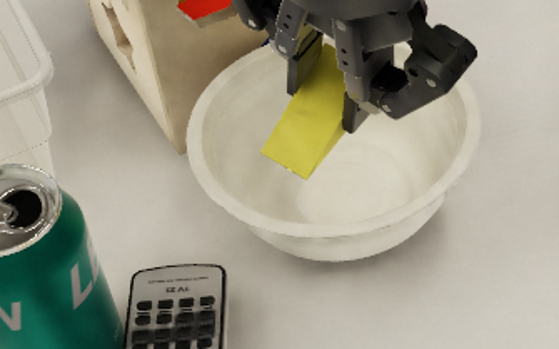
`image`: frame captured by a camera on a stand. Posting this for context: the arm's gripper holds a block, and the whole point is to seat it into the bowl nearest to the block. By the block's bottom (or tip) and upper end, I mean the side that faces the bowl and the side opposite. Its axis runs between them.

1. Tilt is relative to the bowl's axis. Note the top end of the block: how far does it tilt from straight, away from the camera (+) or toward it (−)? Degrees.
-15°
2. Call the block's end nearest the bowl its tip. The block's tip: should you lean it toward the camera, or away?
toward
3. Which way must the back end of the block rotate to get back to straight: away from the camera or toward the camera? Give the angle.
Away from the camera, 15°
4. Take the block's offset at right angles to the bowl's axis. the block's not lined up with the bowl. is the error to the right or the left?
to the left
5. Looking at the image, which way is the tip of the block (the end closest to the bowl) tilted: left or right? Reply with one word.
right
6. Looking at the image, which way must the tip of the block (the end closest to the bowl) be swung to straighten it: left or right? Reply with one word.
left
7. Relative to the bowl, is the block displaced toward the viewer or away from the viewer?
Toward the viewer
